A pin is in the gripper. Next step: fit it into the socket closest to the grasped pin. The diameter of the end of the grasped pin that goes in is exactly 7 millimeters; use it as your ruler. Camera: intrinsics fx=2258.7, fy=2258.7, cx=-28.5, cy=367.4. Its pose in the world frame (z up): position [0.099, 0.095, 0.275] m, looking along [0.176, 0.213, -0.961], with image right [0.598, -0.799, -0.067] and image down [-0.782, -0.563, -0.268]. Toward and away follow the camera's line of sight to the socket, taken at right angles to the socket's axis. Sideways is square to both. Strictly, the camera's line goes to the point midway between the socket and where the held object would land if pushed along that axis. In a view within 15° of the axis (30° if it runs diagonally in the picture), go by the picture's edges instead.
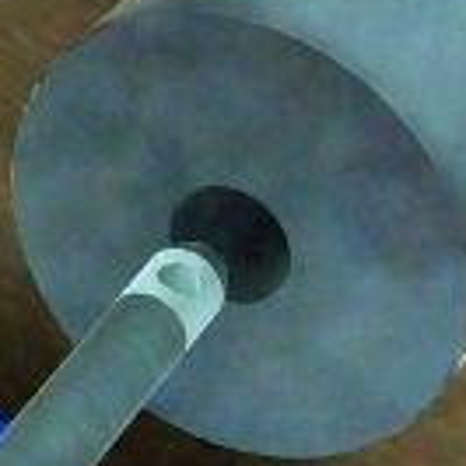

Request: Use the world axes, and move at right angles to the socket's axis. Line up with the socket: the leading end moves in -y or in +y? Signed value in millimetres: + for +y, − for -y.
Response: -1

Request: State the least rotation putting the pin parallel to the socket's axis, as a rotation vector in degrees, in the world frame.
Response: [-1, 2, -1]

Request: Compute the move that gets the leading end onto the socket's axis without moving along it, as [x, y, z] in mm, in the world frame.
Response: [0.0, -0.6, -0.1]

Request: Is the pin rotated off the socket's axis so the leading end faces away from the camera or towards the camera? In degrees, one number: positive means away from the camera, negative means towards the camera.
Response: -1.1

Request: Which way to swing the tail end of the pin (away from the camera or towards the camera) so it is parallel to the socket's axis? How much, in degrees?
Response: Towards, 1.1°

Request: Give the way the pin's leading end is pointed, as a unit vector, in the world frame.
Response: [0.84, 0.06, -0.55]

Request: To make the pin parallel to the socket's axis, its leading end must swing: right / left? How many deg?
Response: Right, 2.1°

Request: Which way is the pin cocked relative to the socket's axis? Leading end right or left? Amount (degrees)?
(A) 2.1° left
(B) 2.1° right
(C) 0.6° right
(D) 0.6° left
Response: A
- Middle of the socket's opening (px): [229, 245]
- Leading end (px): [202, 263]
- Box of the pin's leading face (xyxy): [171, 234, 233, 292]
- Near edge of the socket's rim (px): [265, 206]
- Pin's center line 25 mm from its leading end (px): [64, 430]
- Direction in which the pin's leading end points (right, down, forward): [0.49, -0.54, 0.68]
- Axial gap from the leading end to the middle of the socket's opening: 4 mm
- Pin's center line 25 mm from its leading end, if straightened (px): [58, 418]
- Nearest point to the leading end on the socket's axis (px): [208, 268]
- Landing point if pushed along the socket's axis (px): [223, 240]
